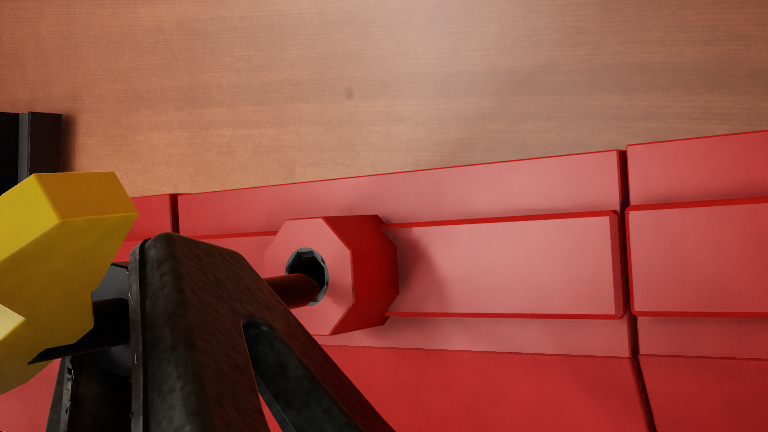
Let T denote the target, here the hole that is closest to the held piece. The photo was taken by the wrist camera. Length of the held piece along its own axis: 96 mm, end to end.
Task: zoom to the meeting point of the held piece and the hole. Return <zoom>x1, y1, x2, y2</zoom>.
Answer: <zoom>190, 200, 370, 380</zoom>
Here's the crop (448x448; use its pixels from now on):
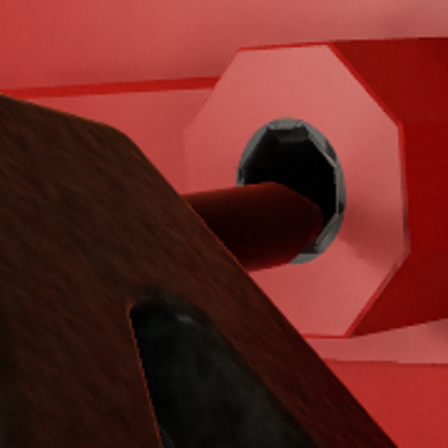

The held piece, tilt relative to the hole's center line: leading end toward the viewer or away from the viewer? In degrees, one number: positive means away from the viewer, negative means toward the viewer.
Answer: +14

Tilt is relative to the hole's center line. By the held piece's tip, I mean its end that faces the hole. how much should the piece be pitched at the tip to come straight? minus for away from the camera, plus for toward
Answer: +14°

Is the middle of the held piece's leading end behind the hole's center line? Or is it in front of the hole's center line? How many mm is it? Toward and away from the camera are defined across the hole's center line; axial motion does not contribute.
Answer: in front, 3.3 mm

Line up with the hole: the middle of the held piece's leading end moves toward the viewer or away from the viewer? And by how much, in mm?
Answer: away, 3.3 mm
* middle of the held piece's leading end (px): [309, 218]
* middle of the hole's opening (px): [289, 191]
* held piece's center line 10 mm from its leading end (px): [243, 229]
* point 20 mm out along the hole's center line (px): [92, 214]
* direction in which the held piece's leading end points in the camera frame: [0.38, 0.00, 0.92]
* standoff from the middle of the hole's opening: 1.9 mm
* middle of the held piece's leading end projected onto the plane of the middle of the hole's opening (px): [326, 215]
